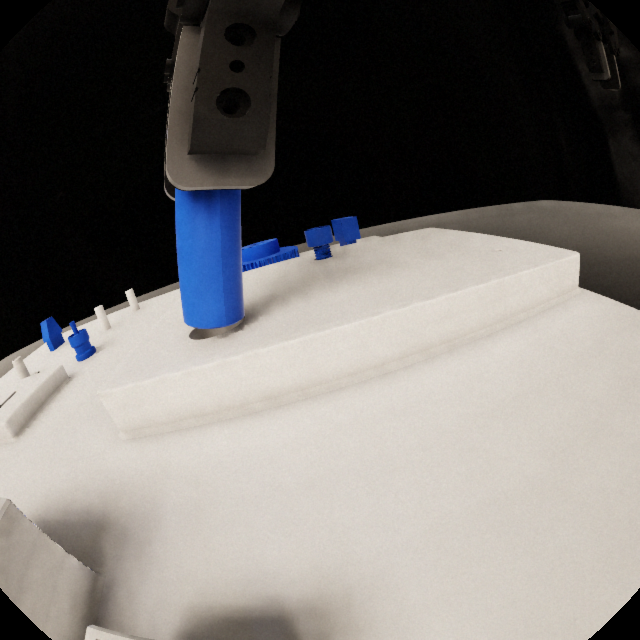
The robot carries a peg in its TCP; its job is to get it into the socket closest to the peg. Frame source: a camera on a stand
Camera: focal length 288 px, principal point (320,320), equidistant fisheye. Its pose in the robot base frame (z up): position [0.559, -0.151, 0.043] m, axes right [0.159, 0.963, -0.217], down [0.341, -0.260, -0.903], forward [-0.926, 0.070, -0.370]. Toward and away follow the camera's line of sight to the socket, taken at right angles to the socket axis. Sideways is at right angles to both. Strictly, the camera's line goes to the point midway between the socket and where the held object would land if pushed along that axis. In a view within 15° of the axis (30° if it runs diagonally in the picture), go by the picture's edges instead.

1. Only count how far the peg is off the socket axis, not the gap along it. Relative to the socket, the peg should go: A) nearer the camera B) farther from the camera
B

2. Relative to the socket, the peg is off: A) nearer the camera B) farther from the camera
A

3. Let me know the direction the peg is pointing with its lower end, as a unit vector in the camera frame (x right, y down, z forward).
[-0.02, 0.94, 0.33]

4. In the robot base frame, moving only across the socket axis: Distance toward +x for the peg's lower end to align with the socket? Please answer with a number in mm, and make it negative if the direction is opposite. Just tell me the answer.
-5

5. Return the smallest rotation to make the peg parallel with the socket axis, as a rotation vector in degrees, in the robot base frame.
[14, 1, 0]

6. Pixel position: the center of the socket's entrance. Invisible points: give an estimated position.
(216,325)

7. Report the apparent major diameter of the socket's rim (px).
59 px

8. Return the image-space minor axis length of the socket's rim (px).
17 px

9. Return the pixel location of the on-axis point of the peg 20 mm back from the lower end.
(208,240)

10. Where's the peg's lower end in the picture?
(214,318)

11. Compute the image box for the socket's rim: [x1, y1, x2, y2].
[189, 312, 244, 339]

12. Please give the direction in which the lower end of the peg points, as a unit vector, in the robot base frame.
[0.01, -0.24, -0.97]

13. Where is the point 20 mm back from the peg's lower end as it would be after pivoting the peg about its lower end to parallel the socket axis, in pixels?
(189,244)

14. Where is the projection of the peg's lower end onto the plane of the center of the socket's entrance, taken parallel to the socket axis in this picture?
(218,330)

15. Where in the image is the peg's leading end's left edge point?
(184,322)
